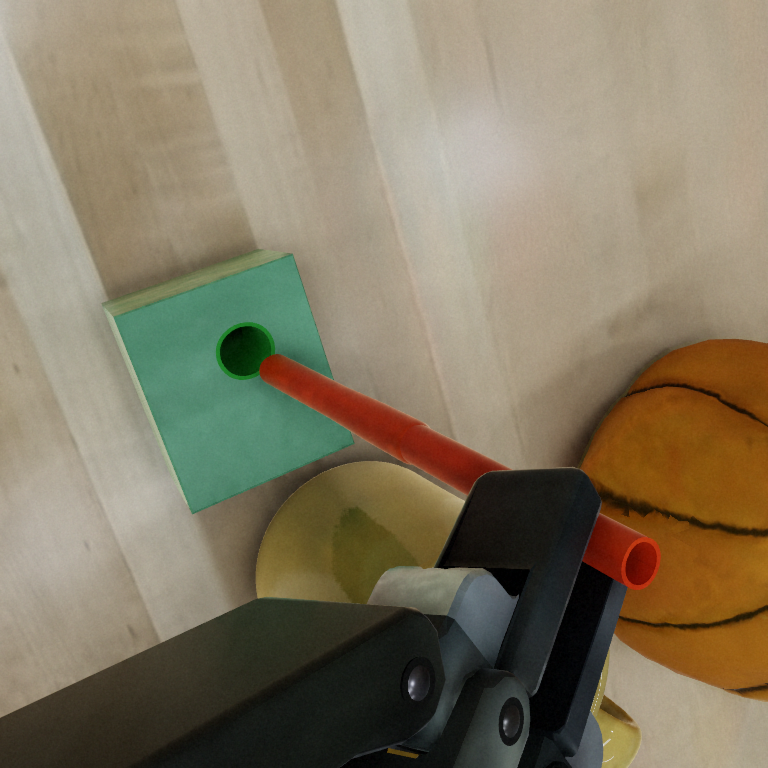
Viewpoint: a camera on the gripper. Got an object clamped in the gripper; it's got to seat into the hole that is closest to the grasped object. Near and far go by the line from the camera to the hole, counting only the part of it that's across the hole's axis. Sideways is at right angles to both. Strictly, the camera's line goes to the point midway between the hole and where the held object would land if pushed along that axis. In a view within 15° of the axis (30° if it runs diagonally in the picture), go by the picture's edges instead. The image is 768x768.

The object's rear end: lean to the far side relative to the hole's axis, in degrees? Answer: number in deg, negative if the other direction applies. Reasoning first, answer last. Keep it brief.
Leading end at (274,369)
50 mm back along its center line: (348,408)
If it were straight, that would be at (328,401)
The difference has a component of 21.8 px to the far side
At about 3.68 px/mm, that's 21.8 / 3.68 = 5.9 mm
Its rear end leans asin(5.9 / 50) = 7° that way, so its leading end points to the near side
Answer: 7
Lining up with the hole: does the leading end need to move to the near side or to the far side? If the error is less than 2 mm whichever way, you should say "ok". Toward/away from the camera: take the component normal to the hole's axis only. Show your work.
Leading end at (274,369), hole at (245,351)
Gap along the axis ≈ 3.4 mm
Pushed straight in, it lands at (271,367)
Its miss has a component of 30.6 px to the far side
Scale that way ≈ 3.19 px/mm
Offset = 30.6 / 3.19 = 9.6 mm
Answer: near side
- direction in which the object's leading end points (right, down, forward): [-0.48, -0.21, 0.85]
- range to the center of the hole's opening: 26.0 cm
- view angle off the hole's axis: 16°
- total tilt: 7°
